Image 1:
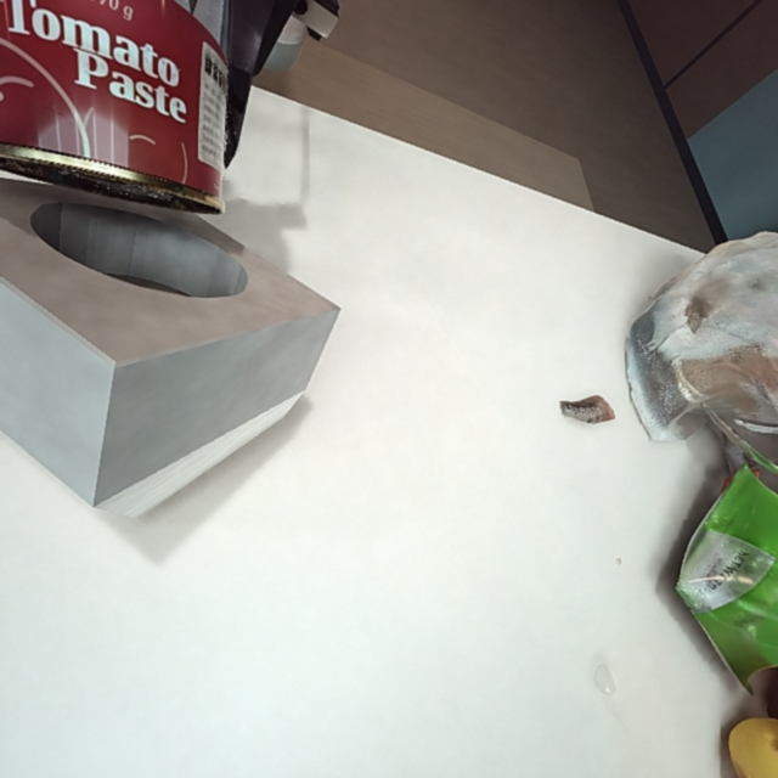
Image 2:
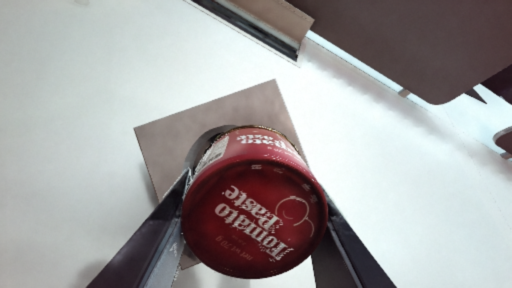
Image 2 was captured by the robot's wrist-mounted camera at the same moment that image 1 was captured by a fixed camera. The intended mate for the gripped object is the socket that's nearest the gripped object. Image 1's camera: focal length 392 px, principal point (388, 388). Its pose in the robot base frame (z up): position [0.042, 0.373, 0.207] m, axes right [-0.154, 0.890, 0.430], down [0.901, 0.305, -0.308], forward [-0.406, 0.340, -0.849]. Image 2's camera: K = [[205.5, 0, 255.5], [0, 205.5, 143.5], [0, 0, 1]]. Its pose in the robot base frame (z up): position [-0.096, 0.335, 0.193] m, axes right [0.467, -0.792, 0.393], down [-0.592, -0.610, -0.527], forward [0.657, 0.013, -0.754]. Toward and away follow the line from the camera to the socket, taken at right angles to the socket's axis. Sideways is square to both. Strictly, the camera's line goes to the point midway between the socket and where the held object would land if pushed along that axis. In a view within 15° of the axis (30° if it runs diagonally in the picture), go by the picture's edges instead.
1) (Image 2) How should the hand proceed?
Swing the gripped object's rear end 22 deg toward the top of the picture, pivoting on its leading end. Move the gripped object 11 mm to the left. Then push it straight in.
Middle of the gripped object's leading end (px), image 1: (114, 190)
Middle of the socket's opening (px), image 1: (153, 248)
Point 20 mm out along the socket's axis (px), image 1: (165, 181)
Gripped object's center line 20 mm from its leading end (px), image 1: (112, 105)
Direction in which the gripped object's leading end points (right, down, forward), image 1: [-0.16, 0.95, 0.26]
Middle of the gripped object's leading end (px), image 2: (251, 175)
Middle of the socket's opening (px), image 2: (231, 172)
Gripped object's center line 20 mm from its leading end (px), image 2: (253, 196)
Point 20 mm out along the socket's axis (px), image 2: (228, 175)
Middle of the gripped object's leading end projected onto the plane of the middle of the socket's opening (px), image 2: (251, 173)
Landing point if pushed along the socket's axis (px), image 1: (108, 240)
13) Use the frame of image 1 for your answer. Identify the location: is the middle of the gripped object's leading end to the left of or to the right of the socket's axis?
Left
